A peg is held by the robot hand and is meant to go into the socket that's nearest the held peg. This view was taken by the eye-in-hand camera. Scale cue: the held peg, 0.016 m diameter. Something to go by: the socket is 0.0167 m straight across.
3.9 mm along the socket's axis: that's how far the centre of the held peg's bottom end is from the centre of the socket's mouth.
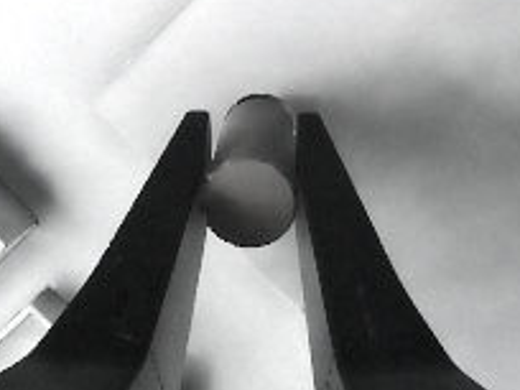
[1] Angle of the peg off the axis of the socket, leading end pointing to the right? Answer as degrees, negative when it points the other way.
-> -4

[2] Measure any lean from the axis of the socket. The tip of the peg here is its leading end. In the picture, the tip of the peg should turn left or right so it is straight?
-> right

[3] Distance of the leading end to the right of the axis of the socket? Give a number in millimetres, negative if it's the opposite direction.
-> -0.1

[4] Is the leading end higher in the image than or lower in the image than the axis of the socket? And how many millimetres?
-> 0.1 mm lower

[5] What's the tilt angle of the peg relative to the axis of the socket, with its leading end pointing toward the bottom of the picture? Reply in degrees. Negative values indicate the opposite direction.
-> -4
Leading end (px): (258, 133)
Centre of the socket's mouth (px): (261, 130)
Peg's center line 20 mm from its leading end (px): (255, 157)
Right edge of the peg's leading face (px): (294, 133)
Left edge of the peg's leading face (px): (222, 133)
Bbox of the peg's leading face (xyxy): [222, 98, 294, 168]
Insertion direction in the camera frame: [0.11, -0.02, 0.99]
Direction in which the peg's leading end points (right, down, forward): [0.04, -0.08, 1.00]
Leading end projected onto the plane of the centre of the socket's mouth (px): (260, 130)
